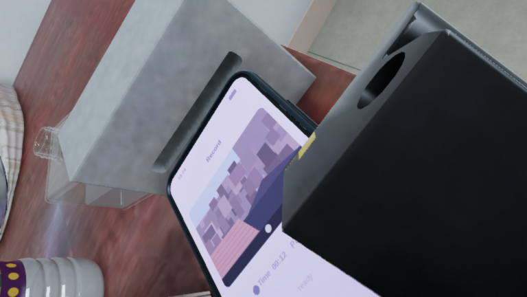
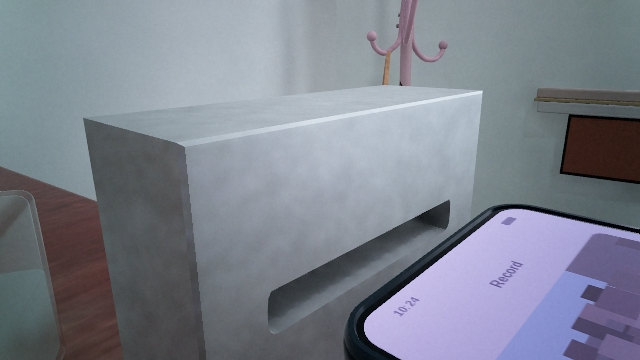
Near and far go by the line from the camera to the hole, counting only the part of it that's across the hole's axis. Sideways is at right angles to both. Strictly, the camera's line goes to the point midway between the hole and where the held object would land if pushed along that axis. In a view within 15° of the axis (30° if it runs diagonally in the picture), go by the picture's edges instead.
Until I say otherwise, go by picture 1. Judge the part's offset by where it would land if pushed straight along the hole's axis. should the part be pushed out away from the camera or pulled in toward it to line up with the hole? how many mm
pushed out away from the camera, 2.0 mm

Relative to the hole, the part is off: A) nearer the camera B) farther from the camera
A

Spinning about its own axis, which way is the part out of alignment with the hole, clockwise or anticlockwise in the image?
It's out anticlockwise.

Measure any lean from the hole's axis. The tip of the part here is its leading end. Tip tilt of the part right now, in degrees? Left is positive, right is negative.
-2°
